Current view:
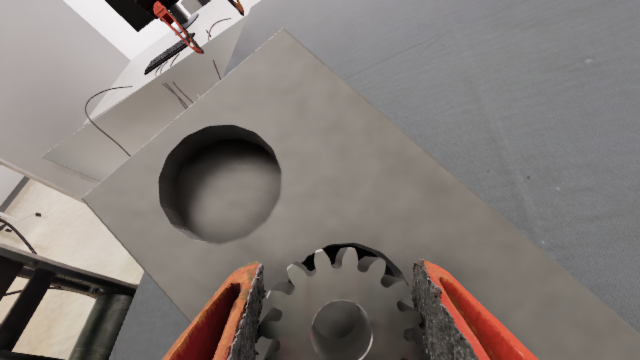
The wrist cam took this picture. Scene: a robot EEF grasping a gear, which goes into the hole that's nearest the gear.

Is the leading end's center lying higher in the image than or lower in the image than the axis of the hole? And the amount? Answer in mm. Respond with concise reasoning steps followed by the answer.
Leading end at (335, 313), hole at (348, 310)
Gap along the axis ≈ 7.1 mm
Pushed straight in, it lands at (333, 310)
Its miss has a component of 0.5 px up in the image
Scale that way ≈ 3.05 px/mm
Offset = 0.5 / 3.05 = 0.2 mm
Answer: Higher, 0.2 mm
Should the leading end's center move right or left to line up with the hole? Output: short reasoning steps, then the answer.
Leading end at (335, 313), hole at (348, 310)
Gap along the axis ≈ 7.1 mm
Pushed straight in, it lands at (333, 310)
Its miss has a component of 14.4 px left
Scale that way ≈ 2.85 px/mm
Offset = 14.4 / 2.85 = 5.1 mm
Answer: Right
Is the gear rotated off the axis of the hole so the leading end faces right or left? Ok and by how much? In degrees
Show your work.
Leading end at (335, 313)
20 mm back along its center line: (340, 327)
If it were straight, that would be at (339, 325)
The difference has a component of 0.5 px right
At about 3.73 px/mm, that's 0.5 / 3.73 = 0.1 mm
Its tail end leans asin(0.1 / 20) = 0° that way
Answer: 0 degrees
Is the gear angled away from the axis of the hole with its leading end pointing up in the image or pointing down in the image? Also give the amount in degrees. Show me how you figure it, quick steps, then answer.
Leading end at (335, 313)
20 mm back along its center line: (340, 327)
If it were straight, that would be at (339, 325)
The difference has a component of 1.8 px down in the image
At about 4.04 px/mm, that's 1.8 / 4.04 = 0.4 mm
Its tail end leans asin(0.4 / 20) = 1° that way, so its leading end points up in the image
Answer: Up, 1 degree
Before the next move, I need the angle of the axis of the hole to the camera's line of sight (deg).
10 degrees
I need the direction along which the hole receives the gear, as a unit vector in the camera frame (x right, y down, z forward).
[-0.02, 0.24, 0.97]
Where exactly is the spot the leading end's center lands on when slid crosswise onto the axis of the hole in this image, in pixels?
(350, 314)
